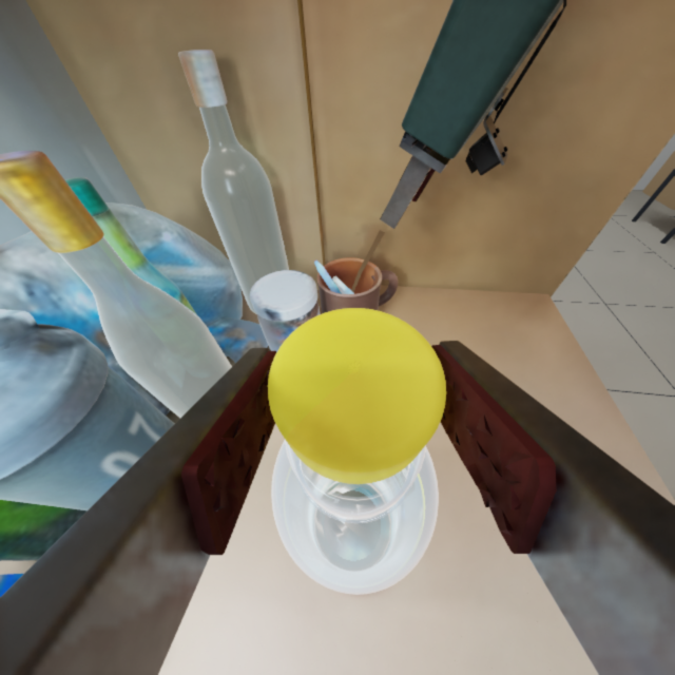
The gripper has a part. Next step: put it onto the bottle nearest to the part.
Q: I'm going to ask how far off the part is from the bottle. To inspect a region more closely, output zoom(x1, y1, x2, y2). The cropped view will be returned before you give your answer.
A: zoom(170, 230, 480, 540)
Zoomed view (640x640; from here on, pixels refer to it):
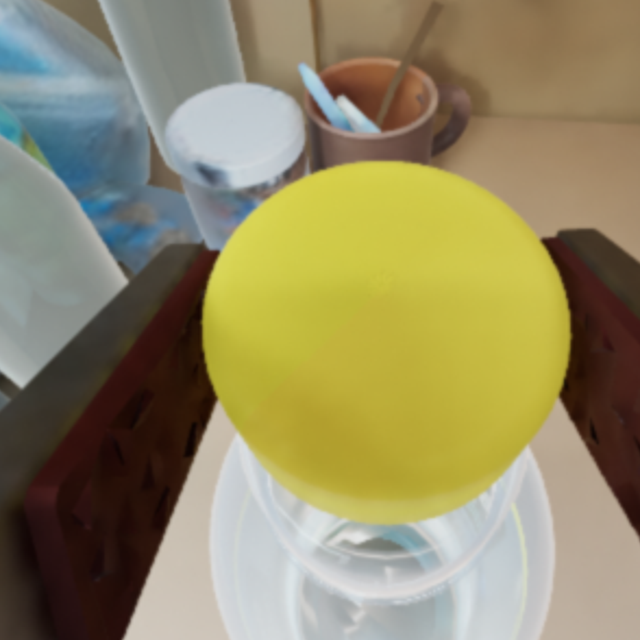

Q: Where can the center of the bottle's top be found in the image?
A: [381, 406]

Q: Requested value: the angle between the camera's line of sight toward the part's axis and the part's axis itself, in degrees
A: 22 degrees

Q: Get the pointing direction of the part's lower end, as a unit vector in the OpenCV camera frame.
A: [0.04, 0.59, 0.81]

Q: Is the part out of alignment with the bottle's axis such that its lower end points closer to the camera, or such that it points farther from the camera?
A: Farther

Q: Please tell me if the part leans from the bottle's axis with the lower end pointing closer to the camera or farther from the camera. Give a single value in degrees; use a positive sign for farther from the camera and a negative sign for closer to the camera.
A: 5

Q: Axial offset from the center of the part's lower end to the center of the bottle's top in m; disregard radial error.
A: 0.0030 m

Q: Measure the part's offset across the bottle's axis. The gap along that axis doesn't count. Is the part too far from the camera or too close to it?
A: Too far from the camera, by 6.3 mm.

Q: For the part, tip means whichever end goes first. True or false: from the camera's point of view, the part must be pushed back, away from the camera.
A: False

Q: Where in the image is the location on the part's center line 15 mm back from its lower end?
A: [382, 297]

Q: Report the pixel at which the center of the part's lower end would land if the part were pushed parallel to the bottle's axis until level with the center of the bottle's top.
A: [380, 361]

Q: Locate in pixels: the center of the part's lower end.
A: [381, 350]

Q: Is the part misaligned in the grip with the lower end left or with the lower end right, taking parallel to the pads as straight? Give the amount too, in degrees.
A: Left, 1 degree
